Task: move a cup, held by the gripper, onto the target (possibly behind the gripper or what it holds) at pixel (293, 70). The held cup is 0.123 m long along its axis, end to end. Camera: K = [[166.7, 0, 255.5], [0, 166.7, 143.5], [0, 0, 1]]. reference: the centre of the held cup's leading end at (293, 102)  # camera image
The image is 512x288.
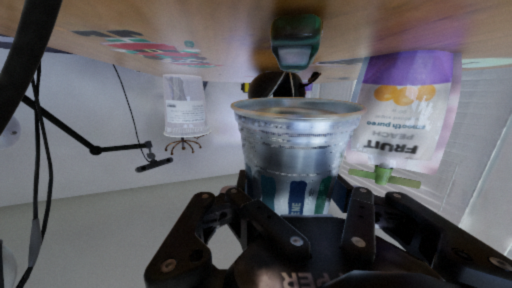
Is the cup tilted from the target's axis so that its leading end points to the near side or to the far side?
Near side
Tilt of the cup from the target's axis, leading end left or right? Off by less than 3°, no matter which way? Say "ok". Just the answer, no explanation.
ok
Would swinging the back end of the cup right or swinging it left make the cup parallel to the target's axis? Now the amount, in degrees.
0°
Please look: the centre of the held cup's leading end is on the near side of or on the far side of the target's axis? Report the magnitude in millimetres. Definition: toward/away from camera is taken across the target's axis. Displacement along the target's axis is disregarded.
Unclear from this view: probably between 10.0 mm to the far side and 31.0 mm to the far side. I'd look again from closer, or from another side.
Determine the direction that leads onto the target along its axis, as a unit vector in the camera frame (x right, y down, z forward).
[0.02, -0.96, -0.29]
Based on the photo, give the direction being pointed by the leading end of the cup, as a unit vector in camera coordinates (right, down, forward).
[0.00, -0.93, -0.36]
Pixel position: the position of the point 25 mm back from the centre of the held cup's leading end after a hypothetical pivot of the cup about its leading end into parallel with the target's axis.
(290, 134)
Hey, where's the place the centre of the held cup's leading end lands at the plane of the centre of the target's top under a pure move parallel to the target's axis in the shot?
(296, 72)
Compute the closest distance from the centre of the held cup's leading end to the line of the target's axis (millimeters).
13.3
